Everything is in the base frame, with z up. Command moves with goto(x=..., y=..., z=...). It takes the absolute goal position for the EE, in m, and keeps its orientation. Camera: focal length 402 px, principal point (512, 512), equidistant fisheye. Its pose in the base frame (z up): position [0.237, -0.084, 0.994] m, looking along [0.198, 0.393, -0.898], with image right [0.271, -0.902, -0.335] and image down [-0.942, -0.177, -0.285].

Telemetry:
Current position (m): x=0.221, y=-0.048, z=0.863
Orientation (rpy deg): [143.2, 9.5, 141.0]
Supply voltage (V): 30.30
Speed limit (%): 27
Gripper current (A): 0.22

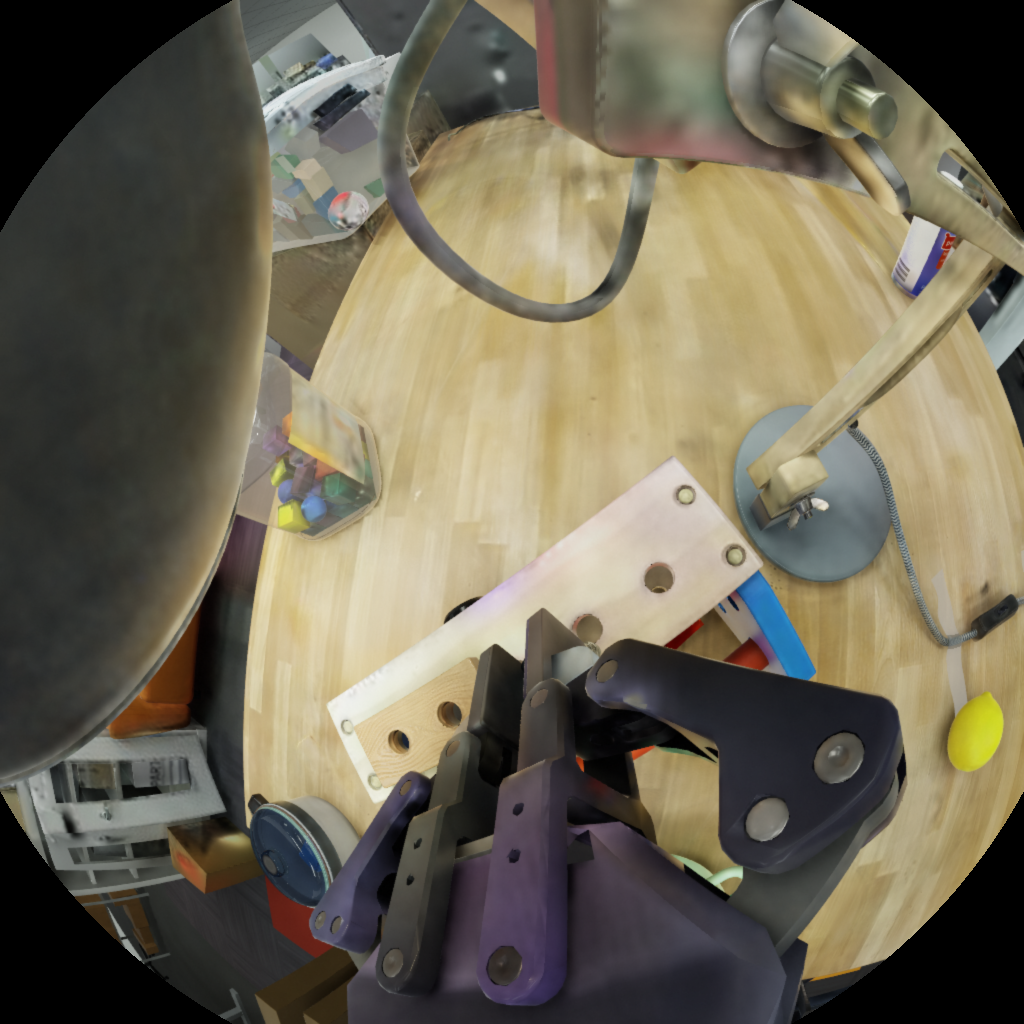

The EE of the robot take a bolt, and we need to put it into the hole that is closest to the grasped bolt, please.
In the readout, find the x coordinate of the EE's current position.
0.221
